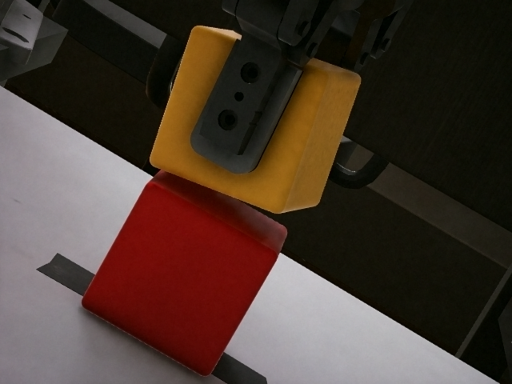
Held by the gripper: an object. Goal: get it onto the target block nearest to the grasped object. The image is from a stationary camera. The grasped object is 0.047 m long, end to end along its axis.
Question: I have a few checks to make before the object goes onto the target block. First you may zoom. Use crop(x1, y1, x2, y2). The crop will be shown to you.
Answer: crop(50, 74, 360, 384)
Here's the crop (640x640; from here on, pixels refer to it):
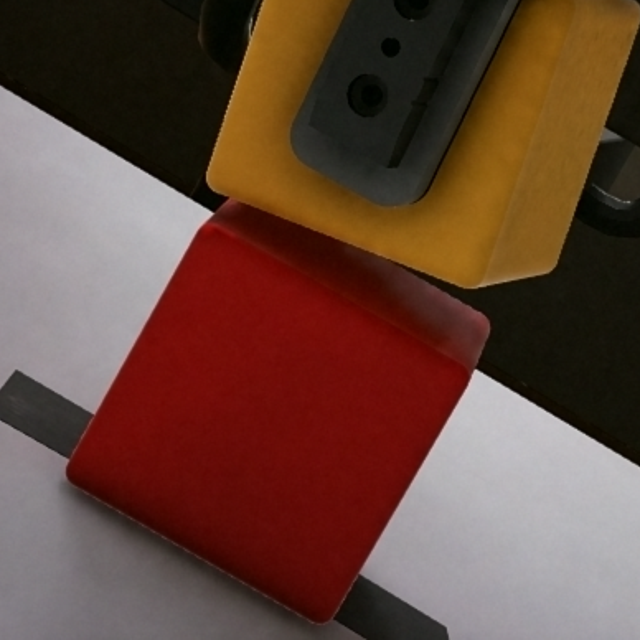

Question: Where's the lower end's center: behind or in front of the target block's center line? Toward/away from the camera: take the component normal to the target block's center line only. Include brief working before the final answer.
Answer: Lower end at (381, 233), target block at (356, 271)
Gap along the axis ≈ 6.5 mm
Pushed straight on, it lands at (361, 268)
Its miss has a component of 5.0 px away from the viewer
Scale that way ≈ 1.26 px/mm
Offset = 5.0 / 1.26 = 4.0 mm
Final answer: behind

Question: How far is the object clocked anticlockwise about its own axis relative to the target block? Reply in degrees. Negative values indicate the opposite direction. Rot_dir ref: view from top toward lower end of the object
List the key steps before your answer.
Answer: Across its lower end, its midline runs from (250, 183) to (514, 285)
Matched to the target block, that would run from (242, 186) to (520, 281)
So it's rolled about 14° clockwise
Final answer: -14

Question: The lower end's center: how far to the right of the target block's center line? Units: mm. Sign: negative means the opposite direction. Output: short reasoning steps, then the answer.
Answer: Lower end at (381, 233), target block at (356, 271)
Gap along the axis ≈ 6.5 mm
Pushed straight on, it lands at (361, 268)
Its miss has a component of 3.6 px to the right
Scale that way ≈ 6.29 px/mm
Offset = 3.6 / 6.29 = 0.6 mm
Final answer: 0.6

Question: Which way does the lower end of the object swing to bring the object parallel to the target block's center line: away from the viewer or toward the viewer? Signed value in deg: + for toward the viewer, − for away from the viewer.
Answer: -2

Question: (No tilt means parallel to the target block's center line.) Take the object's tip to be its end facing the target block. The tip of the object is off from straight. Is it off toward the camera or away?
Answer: toward

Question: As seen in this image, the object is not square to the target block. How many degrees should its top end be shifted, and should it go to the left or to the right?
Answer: 11 degrees, to the right

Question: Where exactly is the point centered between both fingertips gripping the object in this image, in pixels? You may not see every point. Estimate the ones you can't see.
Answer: (418, 151)

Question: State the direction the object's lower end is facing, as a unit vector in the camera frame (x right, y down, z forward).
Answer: [-0.32, 0.94, 0.14]

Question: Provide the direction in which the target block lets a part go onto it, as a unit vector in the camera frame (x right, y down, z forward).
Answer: [-0.49, 0.85, 0.18]
